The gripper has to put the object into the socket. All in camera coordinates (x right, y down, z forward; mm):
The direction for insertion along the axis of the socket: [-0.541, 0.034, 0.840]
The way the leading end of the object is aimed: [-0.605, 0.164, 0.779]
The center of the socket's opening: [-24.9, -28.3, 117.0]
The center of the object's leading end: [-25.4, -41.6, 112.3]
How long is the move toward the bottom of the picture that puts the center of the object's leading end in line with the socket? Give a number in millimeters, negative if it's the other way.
13.1
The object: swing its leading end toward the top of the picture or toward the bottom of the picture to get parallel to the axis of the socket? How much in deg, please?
8° up
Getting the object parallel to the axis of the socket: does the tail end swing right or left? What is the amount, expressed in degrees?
5° left
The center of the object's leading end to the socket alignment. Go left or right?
right
